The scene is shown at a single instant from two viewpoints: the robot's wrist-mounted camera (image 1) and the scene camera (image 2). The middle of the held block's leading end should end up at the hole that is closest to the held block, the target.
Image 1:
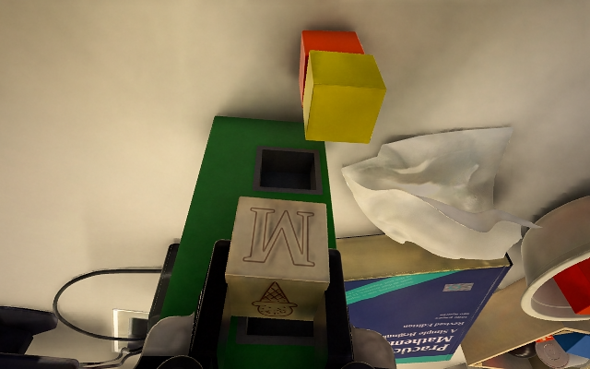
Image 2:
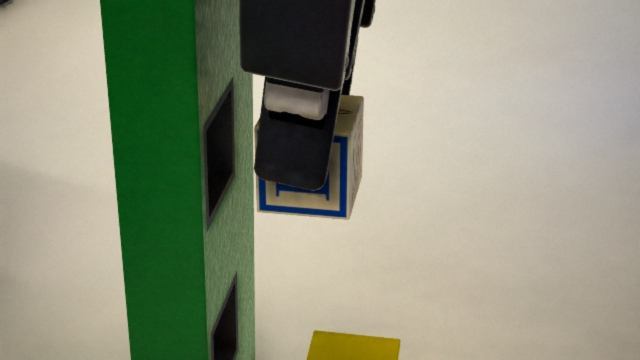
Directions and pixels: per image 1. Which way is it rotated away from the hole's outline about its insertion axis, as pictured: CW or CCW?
CW
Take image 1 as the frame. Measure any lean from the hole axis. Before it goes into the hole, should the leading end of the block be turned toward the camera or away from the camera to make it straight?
toward
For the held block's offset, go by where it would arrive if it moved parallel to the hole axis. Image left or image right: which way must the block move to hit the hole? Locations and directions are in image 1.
Image right
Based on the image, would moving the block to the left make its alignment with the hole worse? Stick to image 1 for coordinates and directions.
Yes
